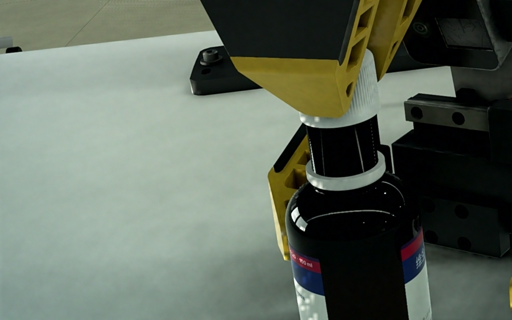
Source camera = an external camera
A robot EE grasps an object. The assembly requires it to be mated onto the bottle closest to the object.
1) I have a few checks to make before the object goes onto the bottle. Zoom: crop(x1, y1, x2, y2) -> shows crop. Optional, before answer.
crop(280, 30, 430, 180)
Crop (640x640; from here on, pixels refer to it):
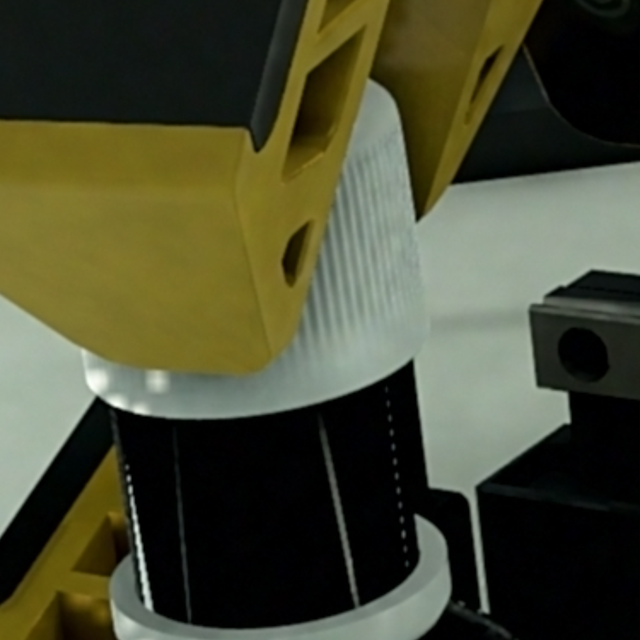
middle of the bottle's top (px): [249, 364]
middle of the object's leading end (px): [257, 351]
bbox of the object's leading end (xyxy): [87, 287, 429, 419]
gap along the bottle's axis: 2.3 mm
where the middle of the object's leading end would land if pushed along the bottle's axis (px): [261, 379]

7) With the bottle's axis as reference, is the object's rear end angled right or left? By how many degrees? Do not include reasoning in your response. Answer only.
1° left

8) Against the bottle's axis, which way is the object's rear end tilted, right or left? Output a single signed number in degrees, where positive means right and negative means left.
-1

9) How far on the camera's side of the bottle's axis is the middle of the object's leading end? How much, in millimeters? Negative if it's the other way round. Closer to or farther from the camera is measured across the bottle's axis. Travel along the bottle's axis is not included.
+3.5
